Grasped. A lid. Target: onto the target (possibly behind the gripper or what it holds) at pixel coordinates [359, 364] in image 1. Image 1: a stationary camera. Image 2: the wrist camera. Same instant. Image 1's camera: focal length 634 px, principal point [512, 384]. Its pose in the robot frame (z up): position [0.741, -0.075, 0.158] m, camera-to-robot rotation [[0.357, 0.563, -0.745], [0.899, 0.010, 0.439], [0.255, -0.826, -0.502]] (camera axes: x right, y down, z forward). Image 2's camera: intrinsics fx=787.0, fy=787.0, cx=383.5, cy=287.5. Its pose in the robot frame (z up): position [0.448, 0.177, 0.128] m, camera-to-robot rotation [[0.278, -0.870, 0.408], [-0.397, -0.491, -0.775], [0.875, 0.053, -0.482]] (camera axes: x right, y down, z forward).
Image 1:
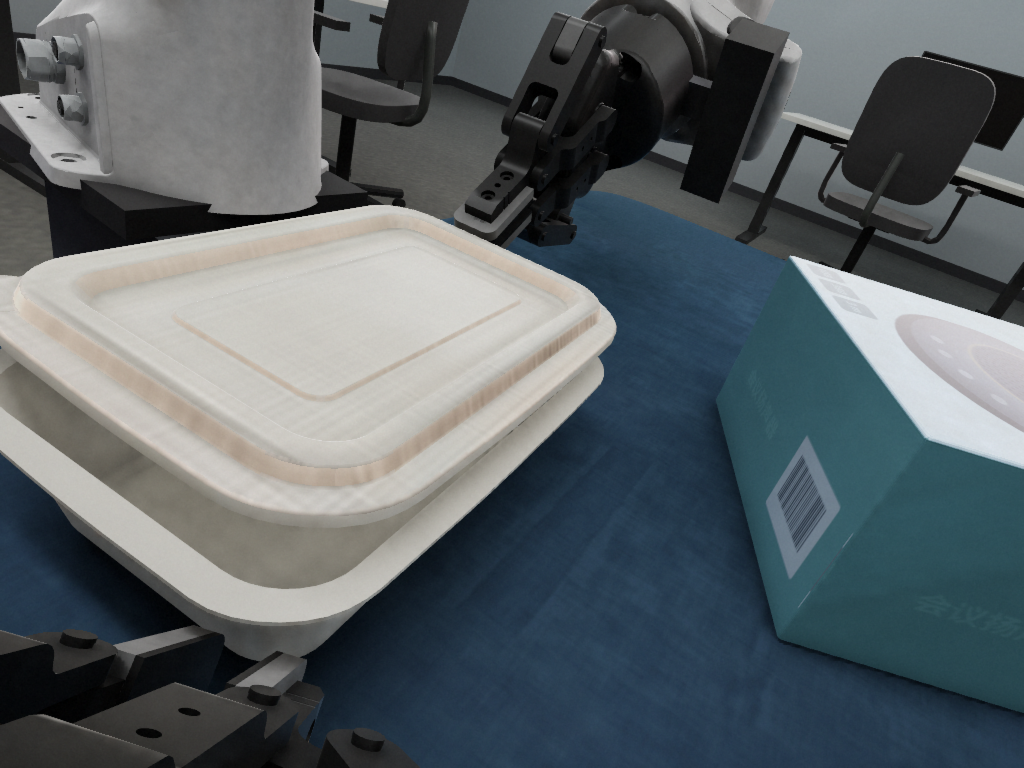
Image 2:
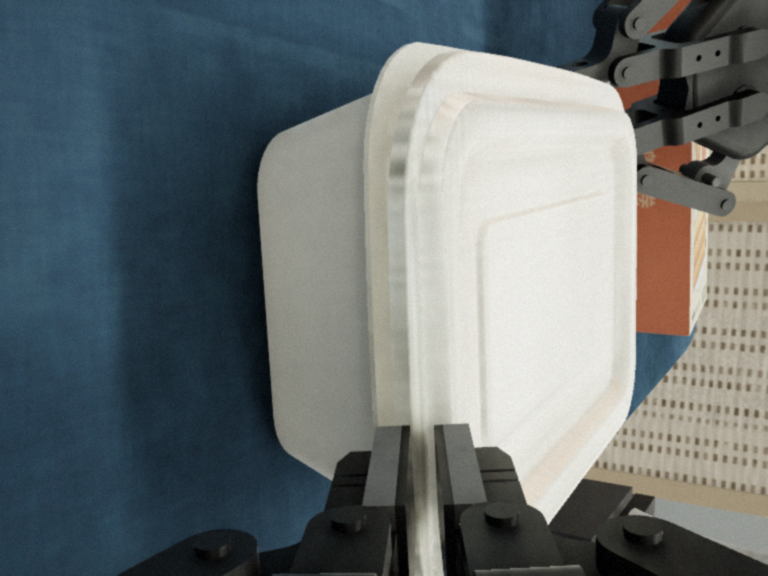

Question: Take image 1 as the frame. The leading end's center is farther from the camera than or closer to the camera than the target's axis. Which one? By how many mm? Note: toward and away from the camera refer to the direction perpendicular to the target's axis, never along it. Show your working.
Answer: Image 1: leading end at [376, 314], target at [359, 364]
Image 2: leading end at [545, 296], target at [518, 271]
Let g be the gap along the axis, d the offset away from image 1's camera, and s the offset to the right in image 1
s ≈ 3.0 mm
In image 1 it looks 17.5 mm out along the axis: 0.85 g + 0.52 d = 17.5
In image 2 it looks 8.3 mm out along the axis: 0.94 g - 0.23 d - 0.23 s = 8.3
Solving: g = 12.7 mm, d = 12.9 mm
Answer: farther, 12.9 mm

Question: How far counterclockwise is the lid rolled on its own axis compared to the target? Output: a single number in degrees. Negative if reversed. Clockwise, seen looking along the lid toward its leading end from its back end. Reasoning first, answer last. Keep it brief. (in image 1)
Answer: Across its leading end, its midline runs from [238, 240] to [542, 404]
Matched to the target, that would run from [237, 240] to [542, 404]
So it's rolled about 0°
Answer: 0

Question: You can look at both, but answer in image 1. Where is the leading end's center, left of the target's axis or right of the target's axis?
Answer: right

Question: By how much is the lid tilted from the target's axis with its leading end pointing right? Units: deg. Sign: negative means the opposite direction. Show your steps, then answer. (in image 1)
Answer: Leading end at [376, 314]
10 mm back along its center line: [381, 288]
If it were straight, that would be at [380, 288]
The difference has a component of 0.4 px right
At about 3.13 px/mm, that's 0.4 / 3.13 = 0.1 mm
Its back end leans asin(0.1 / 10) = 1° that way, so its leading end points left
Answer: -1
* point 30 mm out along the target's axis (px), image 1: [372, 281]
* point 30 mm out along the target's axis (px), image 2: [615, 276]
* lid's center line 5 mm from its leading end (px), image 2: [562, 297]
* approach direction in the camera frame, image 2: [-0.87, -0.05, 0.48]
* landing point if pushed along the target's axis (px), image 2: [504, 294]
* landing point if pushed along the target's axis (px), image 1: [371, 347]
